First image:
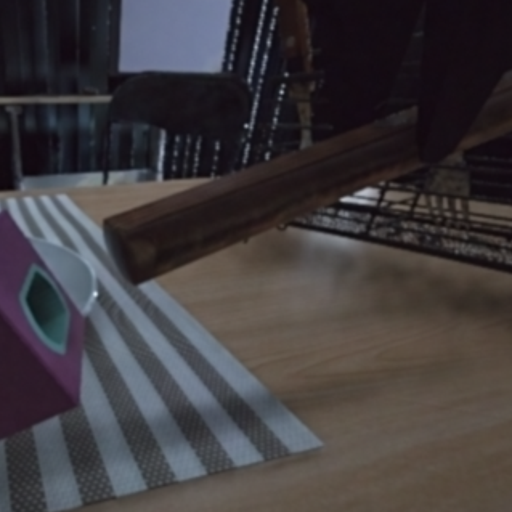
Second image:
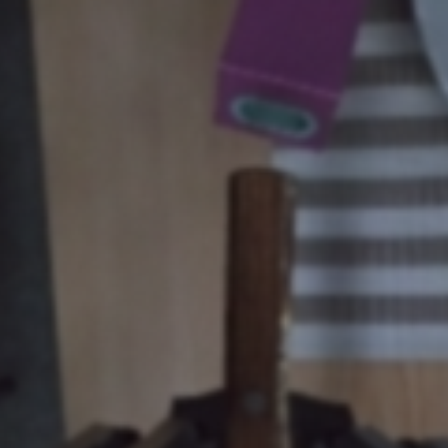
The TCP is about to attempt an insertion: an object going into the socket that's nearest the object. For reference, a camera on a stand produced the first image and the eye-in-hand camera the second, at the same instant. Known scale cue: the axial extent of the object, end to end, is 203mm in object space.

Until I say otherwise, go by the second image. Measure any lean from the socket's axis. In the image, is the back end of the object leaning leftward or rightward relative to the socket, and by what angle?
Rightward, 13.4°

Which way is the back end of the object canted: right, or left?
It's canted right.

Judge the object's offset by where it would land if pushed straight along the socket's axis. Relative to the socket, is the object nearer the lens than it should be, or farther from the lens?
Nearer

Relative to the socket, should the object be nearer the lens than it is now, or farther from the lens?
Farther

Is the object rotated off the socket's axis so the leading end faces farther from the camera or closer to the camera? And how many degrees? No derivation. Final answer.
Closer, 14.1 degrees

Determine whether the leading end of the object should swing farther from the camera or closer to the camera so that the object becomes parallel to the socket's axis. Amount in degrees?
Farther, 14.1 degrees
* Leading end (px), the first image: (109, 254)
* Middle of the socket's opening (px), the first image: (47, 306)
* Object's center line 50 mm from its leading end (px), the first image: (332, 170)
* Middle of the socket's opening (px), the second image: (273, 117)
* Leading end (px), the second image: (262, 168)
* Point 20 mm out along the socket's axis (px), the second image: (256, 178)
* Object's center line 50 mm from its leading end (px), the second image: (255, 350)
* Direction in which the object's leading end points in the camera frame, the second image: [0.05, -0.99, 0.13]
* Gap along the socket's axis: 17.7 mm
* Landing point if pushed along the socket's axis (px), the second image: (278, 113)
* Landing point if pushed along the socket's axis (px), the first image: (40, 293)
